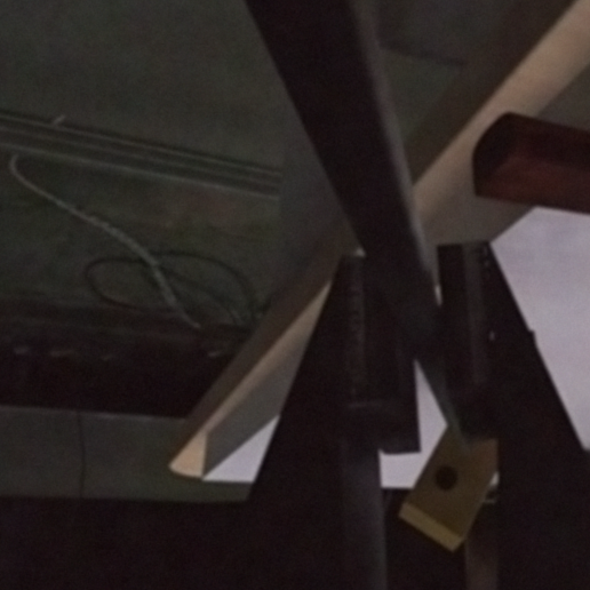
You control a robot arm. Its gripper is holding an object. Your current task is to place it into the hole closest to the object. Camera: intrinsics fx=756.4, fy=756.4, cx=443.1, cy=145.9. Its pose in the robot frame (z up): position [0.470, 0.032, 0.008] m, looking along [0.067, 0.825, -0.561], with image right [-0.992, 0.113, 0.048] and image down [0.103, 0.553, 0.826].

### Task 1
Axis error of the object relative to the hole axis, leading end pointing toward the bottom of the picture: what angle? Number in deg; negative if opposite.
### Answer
-6
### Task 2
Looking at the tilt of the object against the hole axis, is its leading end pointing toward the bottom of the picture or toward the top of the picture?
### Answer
up
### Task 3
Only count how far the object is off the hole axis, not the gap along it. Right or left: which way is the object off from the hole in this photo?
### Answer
It's off to the right.
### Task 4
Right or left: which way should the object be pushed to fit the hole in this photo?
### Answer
It should be pushed to the left.
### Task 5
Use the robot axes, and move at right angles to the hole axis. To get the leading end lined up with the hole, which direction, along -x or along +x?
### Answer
+x
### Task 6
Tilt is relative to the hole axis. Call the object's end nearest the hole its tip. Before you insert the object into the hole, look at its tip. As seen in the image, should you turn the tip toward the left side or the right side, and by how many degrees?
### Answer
The left side, 10 degrees
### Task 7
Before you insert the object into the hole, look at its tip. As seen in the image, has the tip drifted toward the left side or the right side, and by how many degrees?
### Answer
The right side, 10 degrees
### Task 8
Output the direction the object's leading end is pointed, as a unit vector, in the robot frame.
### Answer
[0.04, 1.00, -0.09]
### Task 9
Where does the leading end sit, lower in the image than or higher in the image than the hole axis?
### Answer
higher
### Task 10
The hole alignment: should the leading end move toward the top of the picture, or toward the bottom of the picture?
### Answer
down
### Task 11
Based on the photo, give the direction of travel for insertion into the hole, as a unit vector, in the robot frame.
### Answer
[0.22, 0.98, 0.00]
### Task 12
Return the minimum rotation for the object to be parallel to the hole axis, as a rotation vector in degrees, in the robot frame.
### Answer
[5, -1, -11]
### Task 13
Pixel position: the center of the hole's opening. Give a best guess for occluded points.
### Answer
[446, 477]
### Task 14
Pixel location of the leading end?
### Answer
[466, 449]
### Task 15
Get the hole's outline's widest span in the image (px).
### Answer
25
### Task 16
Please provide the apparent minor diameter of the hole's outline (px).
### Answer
23
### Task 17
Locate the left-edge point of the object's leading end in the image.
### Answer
[459, 449]
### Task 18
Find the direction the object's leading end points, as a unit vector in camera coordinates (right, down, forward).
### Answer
[0.07, 0.48, 0.87]
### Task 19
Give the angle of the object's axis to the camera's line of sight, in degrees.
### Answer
7
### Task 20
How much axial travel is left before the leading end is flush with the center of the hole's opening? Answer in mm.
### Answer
Hard to tell from nearly end-on: about 0 to 21 mm. A look from the side would help.
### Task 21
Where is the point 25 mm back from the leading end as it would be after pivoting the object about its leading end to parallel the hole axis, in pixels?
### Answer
[479, 426]
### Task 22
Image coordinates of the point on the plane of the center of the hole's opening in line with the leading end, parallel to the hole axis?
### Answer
[465, 450]
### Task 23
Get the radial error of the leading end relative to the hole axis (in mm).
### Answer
9.1
